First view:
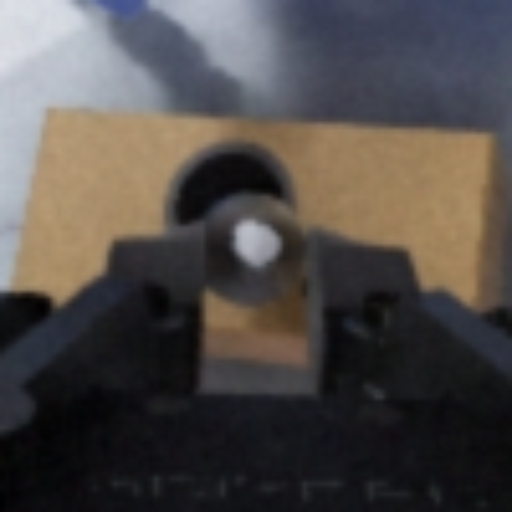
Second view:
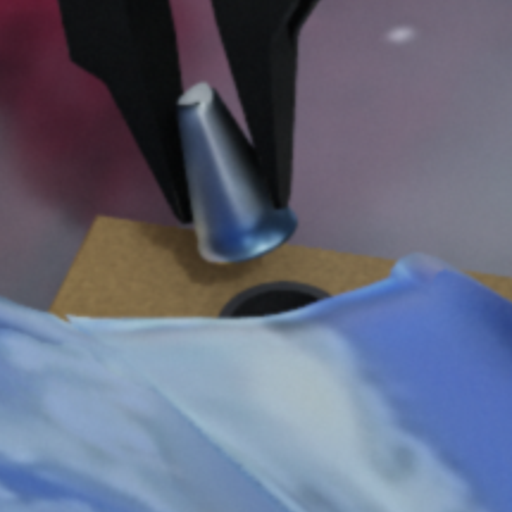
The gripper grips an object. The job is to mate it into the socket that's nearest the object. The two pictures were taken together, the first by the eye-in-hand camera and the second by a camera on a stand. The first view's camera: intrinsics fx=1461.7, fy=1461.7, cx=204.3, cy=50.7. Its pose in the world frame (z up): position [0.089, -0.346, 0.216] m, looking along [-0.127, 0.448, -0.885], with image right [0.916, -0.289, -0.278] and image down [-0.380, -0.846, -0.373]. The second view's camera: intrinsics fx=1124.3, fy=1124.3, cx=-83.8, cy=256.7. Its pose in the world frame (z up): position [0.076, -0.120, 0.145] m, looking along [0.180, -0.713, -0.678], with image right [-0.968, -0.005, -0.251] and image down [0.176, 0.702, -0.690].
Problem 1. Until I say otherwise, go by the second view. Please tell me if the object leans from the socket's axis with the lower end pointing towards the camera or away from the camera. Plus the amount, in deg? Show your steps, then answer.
If it were straight, the object would be seen about 45° from end-on
It's seen about 62° from end-on
Its rear end leans 62 - 45 = 17° away from the camera, so its lower end points towards the camera
Answer: towards, 17°

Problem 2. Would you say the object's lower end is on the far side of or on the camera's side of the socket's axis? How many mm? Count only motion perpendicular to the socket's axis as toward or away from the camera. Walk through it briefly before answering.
The second view: lower end at (247, 235), socket at (282, 329)
The first view: lower end at (249, 248), socket at (229, 205)
Let g be the gap along the axis, d the offset away from the second view's camera, and s the offset to the right in the second view
s ≈ -5.0 mm
In the second view it looks 17.3 mm out along the axis: 0.65 g + 0.76 d + 0.01 s = 17.3
In the first view it looks -7.3 mm out along the axis: 0.38 g - 0.78 d + 0.5 s = -7.3
Solving: g = 12.4 mm, d = 12.2 mm
Answer: far side, 12.2 mm

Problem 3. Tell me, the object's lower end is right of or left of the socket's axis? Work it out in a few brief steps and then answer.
Lower end at (247, 235), socket at (282, 329)
Gap along the axis ≈ 12.3 mm
Pushed straight in, it lands at (251, 281)
Its miss has a component of 28.4 px left
Scale that way ≈ 5.64 px/mm
Offset = 28.4 / 5.64 = 5.0 mm
Answer: left

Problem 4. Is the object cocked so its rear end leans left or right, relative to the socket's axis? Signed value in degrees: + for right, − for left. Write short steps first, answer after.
Lower end at (247, 235)
30 mm back along its center line: (193, 90)
If it were straight, that would be at (238, 106)
The difference has a component of 45.0 px left
At about 6.16 px/mm, that's 45.0 / 6.16 = 7.3 mm
Its rear end leans asin(7.3 / 30) = 14° that way, so its lower end points right
Answer: -14

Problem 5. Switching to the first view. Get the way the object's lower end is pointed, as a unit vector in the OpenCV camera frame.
[-0.01, 0.16, 0.99]

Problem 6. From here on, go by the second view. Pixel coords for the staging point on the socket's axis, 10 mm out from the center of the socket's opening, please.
(280, 292)

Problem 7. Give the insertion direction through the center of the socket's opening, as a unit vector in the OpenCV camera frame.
[0.25, 0.69, 0.68]

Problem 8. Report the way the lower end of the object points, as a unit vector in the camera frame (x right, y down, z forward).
[0.42, 0.82, 0.38]

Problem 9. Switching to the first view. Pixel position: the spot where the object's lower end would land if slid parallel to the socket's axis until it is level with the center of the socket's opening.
(267, 267)

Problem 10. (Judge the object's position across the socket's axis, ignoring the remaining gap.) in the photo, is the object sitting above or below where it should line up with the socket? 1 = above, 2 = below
2

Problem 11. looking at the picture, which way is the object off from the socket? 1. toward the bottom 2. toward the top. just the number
1

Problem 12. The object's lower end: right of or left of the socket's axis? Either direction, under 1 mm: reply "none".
right
